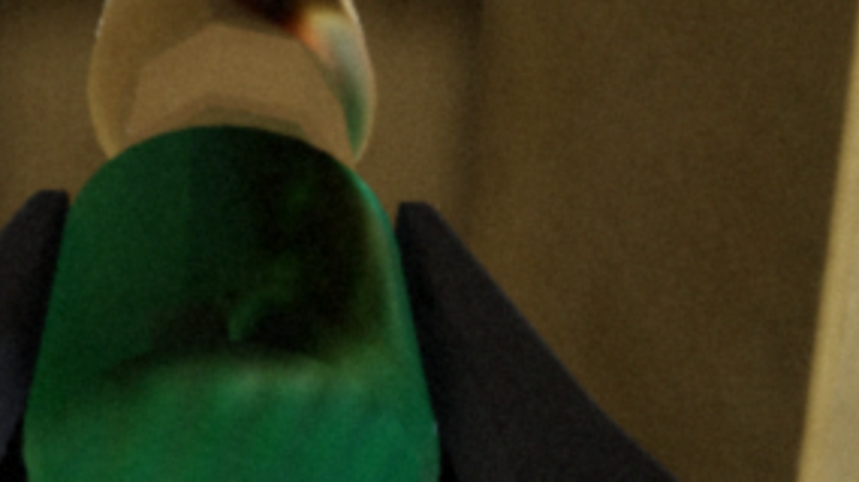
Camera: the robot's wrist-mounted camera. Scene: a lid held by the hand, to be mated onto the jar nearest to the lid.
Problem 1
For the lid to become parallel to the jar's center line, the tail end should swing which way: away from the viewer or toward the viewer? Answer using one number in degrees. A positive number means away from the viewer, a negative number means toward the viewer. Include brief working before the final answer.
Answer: Leading end at [229, 264]
20 mm back along its center line: [225, 449]
If it were straight, that would be at [226, 420]
The difference has a component of 31.3 px away from the viewer
At about 11.22 px/mm, that's 31.3 / 11.22 = 2.8 mm
Its tail end leans asin(2.8 / 20) = 8° that way, so its leading end points toward the viewer
Final answer: -8
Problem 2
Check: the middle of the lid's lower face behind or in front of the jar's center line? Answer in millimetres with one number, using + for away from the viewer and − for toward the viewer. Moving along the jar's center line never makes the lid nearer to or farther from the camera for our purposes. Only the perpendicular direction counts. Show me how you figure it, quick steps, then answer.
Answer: Leading end at [229, 264], jar at [232, 208]
Gap along the axis ≈ 12.4 mm
Pushed straight on, it lands at [230, 194]
Its miss has a component of 14.3 px toward the viewer
Scale that way ≈ 8.61 px/mm
Offset = 14.3 / 8.61 = 1.7 mm
Final answer: -1.7
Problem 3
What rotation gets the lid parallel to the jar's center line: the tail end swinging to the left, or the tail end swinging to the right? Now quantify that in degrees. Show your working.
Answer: Leading end at [229, 264]
20 mm back along its center line: [225, 449]
If it were straight, that would be at [226, 420]
The difference has a component of 1.0 px to the left
At about 13.04 px/mm, that's 1.0 / 13.04 = 0.1 mm
Its tail end leans asin(0.1 / 20) = 0° that way
Final answer: 0°
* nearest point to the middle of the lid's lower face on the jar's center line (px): [232, 280]
